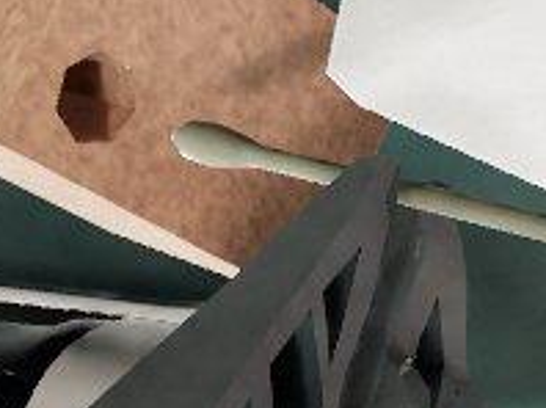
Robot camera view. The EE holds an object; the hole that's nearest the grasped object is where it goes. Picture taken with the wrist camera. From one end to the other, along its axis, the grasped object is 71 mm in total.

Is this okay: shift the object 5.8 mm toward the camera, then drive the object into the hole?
Yes. It's already straight, so go ahead.
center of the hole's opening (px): (97, 98)
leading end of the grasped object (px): (179, 136)
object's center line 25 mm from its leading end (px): (332, 175)
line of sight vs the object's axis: 35°
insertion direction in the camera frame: [-0.54, -0.18, 0.82]
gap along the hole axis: 8.4 mm
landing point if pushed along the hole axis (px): (136, 125)
